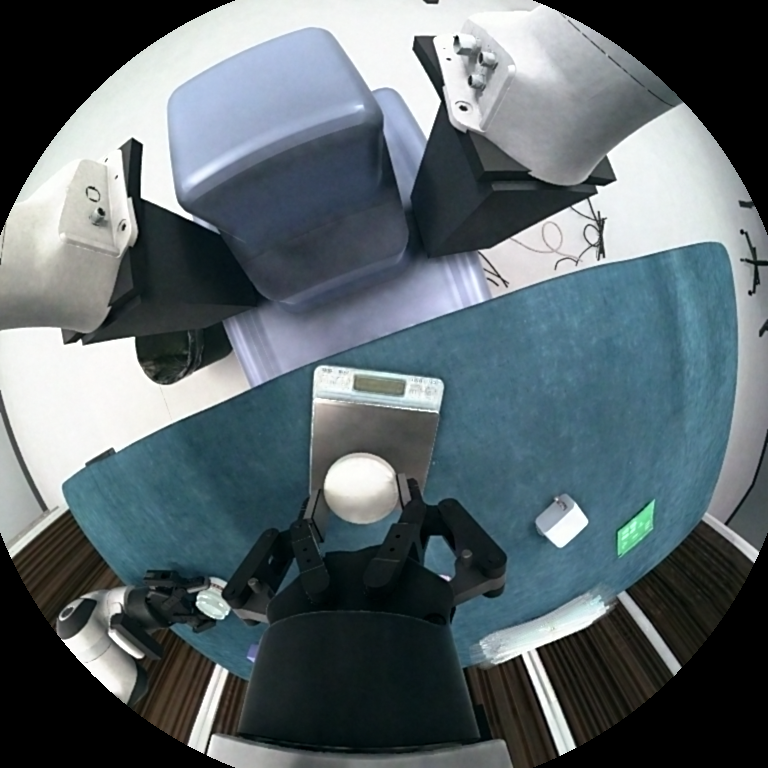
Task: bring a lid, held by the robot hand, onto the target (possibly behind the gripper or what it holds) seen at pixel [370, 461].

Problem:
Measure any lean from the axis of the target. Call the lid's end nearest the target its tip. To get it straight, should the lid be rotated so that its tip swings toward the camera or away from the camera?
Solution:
Toward the camera

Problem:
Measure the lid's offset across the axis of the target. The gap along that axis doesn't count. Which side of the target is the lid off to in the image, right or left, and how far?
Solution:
Left, 6.0 mm

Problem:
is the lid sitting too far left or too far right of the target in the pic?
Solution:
too far left

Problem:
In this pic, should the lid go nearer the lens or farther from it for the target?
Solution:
Nearer

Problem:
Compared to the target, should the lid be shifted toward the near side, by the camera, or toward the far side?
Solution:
Toward the near side, 6.7 mm.

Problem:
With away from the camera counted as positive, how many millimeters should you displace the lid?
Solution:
-6.7 mm
